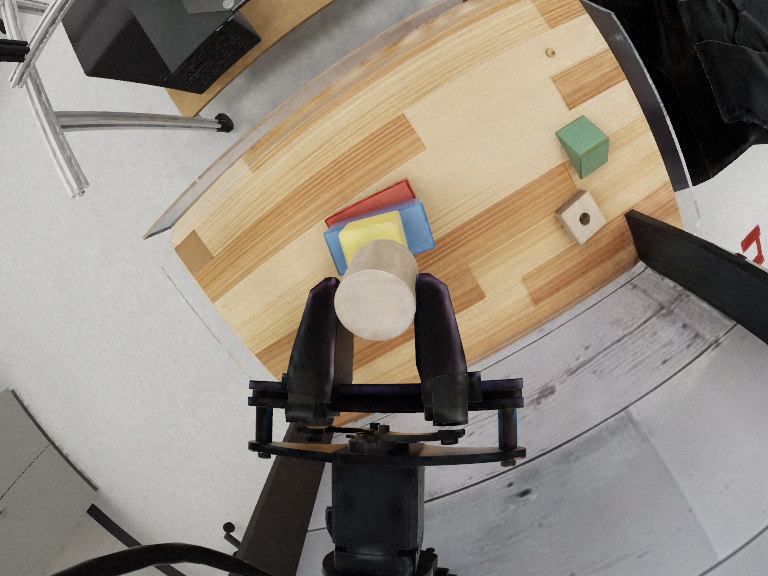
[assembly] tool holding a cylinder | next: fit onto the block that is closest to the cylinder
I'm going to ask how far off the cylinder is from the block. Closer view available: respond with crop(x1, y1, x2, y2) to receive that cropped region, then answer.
crop(300, 150, 490, 340)
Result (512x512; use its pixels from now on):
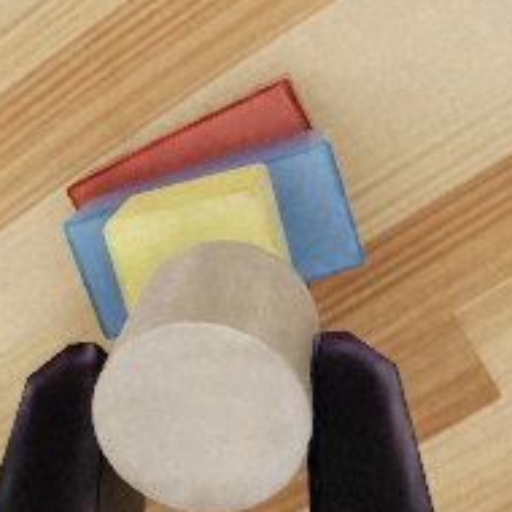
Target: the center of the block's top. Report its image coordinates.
(199, 280)
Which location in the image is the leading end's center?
(227, 325)
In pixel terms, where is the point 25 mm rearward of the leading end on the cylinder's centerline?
(205, 405)
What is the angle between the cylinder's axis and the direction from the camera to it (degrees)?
26 degrees
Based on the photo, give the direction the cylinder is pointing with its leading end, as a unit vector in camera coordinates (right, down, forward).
[0.12, -0.46, 0.88]
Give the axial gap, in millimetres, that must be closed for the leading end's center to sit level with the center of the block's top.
28.4 mm
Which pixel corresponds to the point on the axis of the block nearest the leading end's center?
(181, 330)
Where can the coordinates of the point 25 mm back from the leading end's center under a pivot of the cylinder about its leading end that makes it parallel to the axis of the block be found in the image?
(213, 386)
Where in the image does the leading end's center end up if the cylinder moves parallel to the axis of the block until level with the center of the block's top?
(238, 276)
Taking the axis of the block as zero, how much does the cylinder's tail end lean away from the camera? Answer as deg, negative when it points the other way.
7
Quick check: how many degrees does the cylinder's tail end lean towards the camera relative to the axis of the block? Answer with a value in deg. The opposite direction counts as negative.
-7
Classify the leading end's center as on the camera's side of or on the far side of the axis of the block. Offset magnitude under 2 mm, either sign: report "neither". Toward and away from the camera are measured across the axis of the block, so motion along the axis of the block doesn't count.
camera's side
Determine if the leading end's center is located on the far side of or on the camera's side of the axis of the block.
camera's side
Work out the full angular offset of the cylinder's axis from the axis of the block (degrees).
7 degrees
